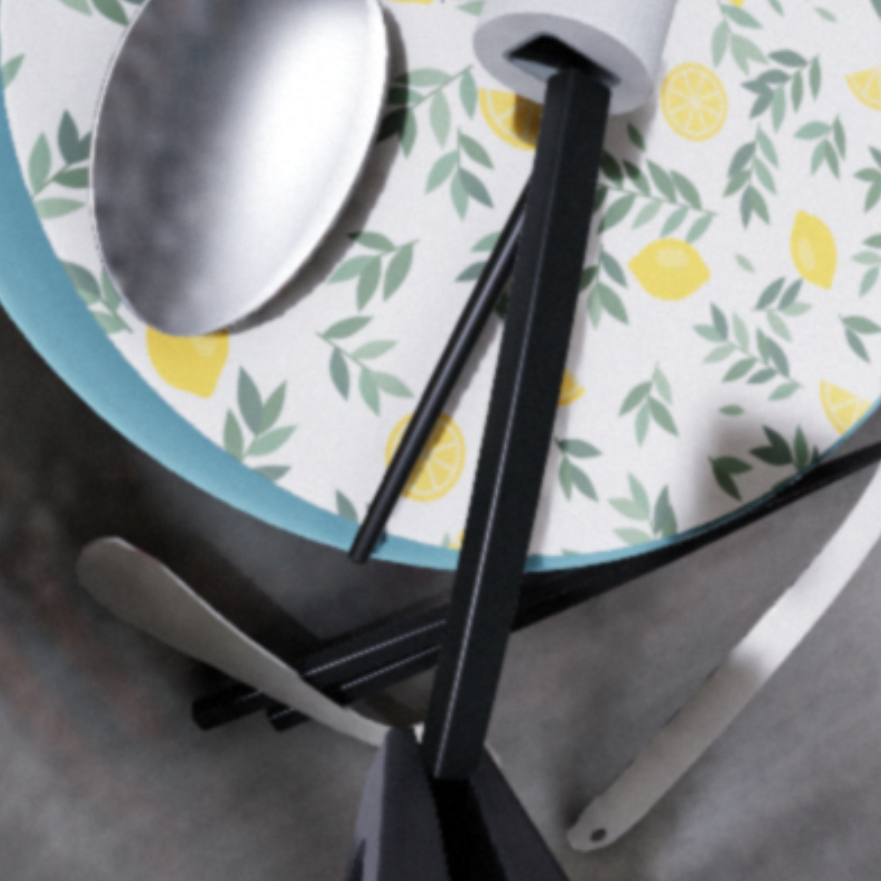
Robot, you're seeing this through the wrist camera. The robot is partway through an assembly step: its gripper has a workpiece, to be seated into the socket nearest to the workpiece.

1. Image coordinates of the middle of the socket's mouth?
[561, 67]

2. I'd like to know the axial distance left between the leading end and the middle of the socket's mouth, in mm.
1.3 mm

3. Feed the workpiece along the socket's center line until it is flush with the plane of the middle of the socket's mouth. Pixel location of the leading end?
[582, 72]

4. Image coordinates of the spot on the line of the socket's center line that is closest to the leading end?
[558, 75]

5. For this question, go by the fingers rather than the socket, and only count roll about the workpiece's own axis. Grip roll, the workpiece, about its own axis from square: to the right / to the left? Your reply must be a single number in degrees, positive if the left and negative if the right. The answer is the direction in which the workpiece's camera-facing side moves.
-19

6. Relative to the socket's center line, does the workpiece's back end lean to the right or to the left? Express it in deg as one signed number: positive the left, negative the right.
-7

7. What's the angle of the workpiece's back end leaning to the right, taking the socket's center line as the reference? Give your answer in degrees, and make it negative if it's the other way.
7

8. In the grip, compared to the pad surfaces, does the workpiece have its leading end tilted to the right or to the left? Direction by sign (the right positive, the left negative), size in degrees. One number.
0

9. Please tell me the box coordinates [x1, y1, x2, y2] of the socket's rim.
[503, 32, 620, 98]

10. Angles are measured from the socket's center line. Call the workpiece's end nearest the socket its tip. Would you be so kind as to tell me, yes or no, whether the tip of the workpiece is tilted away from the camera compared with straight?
No

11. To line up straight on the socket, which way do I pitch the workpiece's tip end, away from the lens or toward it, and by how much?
Away from the lens, 3°

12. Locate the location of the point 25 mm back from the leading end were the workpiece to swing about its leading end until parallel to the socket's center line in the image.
[527, 250]

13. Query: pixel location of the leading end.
[580, 80]

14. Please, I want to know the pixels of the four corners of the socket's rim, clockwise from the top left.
[503, 56], [546, 32], [620, 80], [573, 98]
